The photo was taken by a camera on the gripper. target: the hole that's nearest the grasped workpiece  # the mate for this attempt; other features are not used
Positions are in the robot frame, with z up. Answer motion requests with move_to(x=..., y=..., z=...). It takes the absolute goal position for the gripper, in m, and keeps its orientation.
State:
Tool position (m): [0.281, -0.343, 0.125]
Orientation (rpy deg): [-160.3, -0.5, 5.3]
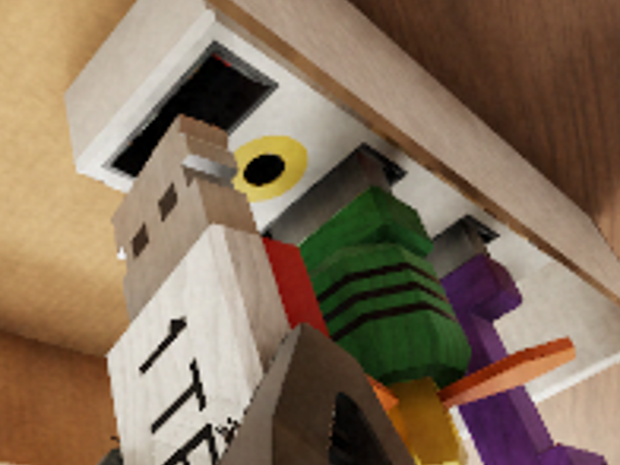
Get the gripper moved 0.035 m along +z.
move_to(x=0.281, y=-0.343, z=0.160)
